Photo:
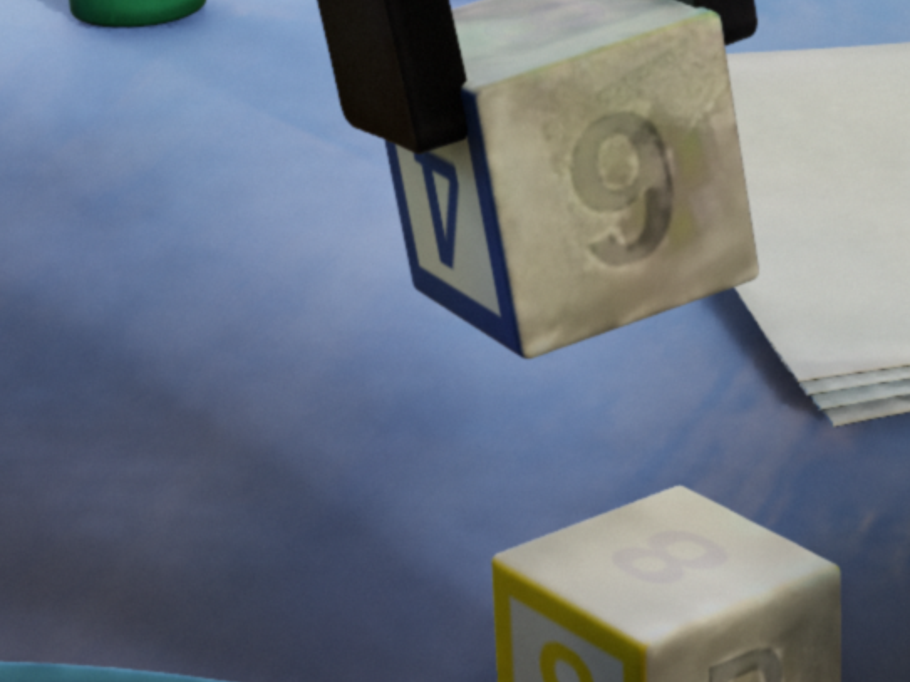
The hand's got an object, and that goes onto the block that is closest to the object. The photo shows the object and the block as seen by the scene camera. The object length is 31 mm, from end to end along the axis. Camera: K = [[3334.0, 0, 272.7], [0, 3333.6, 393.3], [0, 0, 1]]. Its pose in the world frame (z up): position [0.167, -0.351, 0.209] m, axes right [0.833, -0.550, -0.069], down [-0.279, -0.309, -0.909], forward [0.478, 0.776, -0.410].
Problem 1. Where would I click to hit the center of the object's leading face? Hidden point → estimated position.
[583, 286]
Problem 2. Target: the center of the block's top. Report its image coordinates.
[663, 558]
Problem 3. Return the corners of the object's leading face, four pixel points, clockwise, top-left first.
[409, 292], [637, 214], [766, 279], [525, 365]
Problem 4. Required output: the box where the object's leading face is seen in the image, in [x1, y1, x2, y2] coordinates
[409, 214, 766, 365]
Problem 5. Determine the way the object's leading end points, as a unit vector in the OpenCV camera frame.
[0.19, 0.90, 0.38]
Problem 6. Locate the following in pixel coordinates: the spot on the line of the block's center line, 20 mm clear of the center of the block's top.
[660, 402]
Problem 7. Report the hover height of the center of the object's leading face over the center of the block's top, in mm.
34.7 mm
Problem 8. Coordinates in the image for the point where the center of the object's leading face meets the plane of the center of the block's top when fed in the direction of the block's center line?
[593, 560]
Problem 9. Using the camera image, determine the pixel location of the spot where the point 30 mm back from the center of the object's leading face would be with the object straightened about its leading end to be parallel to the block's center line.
[575, 31]
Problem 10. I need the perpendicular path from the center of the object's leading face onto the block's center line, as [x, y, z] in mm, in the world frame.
[6.5, -5.0, 0.0]
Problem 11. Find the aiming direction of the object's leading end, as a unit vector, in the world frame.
[0.09, -0.09, -0.99]
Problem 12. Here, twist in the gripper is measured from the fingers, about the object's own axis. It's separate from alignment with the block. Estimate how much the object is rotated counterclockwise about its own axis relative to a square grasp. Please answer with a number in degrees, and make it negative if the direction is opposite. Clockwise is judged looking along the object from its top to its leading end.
0
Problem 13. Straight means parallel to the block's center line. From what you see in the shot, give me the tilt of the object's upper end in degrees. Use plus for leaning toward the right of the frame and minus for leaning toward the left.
-7°
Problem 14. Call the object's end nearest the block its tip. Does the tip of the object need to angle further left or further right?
Further left
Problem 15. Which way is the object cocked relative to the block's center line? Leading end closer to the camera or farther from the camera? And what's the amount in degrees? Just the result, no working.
Closer, 1°
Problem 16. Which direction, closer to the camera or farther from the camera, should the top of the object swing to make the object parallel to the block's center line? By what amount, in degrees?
Closer, 1°
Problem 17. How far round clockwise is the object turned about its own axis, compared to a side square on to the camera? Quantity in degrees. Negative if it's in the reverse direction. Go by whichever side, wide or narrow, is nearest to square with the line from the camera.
-24
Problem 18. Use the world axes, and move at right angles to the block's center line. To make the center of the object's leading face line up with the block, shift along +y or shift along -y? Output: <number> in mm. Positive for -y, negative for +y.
5.0
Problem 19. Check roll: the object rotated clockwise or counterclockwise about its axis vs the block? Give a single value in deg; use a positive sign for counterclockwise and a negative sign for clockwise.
-10
